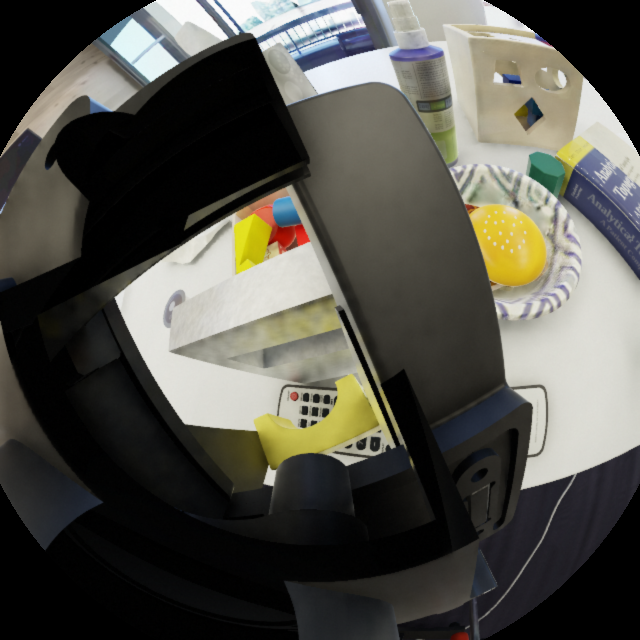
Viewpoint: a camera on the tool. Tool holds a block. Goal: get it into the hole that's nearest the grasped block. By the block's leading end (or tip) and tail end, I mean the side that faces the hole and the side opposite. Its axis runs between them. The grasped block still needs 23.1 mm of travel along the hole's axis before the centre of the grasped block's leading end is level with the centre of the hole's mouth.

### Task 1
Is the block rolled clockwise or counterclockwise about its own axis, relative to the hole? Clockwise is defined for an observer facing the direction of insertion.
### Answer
Clockwise

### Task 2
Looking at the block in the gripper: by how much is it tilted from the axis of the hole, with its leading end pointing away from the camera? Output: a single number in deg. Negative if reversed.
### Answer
13.7

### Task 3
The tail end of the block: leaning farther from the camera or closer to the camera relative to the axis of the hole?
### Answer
Closer

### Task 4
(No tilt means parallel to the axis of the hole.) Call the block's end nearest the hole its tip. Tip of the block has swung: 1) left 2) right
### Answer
1

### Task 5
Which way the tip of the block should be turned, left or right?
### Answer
It should be turned to the right.

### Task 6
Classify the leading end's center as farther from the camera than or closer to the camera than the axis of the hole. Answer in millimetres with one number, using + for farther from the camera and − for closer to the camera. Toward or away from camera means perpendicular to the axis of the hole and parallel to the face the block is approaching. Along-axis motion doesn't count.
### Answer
24.1

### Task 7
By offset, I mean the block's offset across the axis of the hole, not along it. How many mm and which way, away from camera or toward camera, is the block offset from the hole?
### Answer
24.1 mm away from the camera.

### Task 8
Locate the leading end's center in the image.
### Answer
[309, 402]

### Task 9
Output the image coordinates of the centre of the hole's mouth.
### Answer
[294, 352]

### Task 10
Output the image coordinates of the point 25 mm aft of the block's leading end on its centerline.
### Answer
[326, 443]

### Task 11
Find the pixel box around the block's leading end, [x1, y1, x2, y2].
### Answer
[252, 371, 361, 424]

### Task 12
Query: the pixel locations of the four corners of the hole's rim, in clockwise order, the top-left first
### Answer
[226, 358], [342, 326], [363, 344], [263, 368]

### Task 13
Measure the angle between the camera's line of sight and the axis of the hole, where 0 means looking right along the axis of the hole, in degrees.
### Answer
73.7°

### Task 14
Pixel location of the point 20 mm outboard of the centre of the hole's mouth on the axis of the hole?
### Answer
[298, 393]

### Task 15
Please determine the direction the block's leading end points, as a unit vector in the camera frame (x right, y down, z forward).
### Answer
[-0.36, -0.75, 0.56]

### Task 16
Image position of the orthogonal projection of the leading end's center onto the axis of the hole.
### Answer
[299, 399]

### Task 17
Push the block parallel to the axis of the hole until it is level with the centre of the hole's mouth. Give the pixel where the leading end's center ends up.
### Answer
[304, 363]
